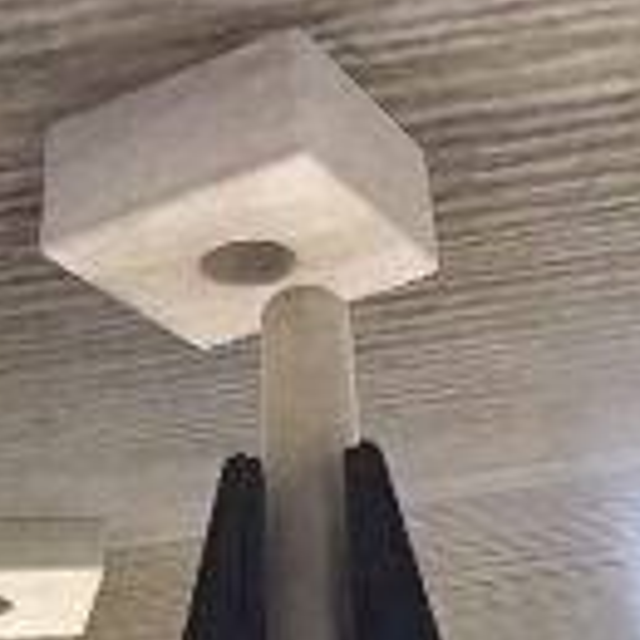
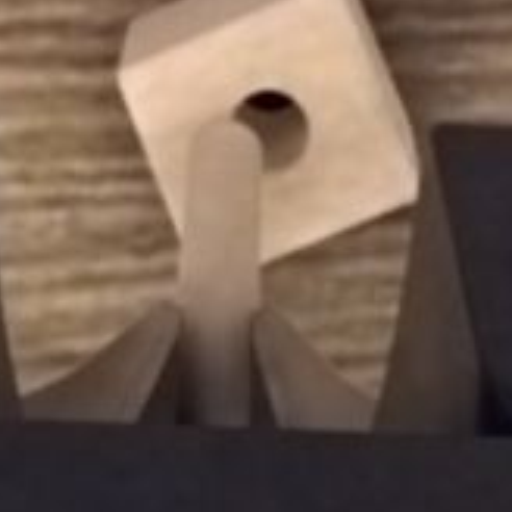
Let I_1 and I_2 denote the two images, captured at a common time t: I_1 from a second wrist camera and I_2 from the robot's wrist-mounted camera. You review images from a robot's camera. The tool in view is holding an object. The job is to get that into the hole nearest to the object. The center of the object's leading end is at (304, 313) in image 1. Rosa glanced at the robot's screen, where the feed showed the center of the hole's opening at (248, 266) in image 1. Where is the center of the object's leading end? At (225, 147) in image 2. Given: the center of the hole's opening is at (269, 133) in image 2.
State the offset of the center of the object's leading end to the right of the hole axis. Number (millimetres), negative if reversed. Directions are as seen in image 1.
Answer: 5.3

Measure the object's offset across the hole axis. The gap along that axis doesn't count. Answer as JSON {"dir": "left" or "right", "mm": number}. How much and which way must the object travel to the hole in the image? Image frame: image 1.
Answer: {"dir": "left", "mm": 5.3}

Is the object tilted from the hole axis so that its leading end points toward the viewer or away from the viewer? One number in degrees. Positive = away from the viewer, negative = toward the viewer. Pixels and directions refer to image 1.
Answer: 18

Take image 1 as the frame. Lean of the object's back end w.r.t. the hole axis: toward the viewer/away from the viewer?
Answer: Toward

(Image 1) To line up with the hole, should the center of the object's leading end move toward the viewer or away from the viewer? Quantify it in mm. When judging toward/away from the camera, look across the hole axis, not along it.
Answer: 0.4 mm toward

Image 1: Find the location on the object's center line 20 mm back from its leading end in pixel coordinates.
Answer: (312, 479)

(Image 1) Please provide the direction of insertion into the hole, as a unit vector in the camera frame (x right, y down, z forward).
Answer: [-0.09, -0.82, 0.57]

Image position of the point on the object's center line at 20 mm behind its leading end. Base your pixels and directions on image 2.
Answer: (216, 306)

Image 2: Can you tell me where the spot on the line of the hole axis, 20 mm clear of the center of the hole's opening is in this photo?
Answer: (268, 230)

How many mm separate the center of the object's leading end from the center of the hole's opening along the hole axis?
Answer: 5.4 mm

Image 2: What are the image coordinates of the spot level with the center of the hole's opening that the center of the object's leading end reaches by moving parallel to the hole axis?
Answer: (227, 124)

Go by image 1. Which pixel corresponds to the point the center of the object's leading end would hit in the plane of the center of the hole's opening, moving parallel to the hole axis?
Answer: (301, 265)

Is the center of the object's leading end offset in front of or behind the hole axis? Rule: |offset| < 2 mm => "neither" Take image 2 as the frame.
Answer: neither

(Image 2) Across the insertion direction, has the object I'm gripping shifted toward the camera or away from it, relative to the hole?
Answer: It has shifted toward the camera.
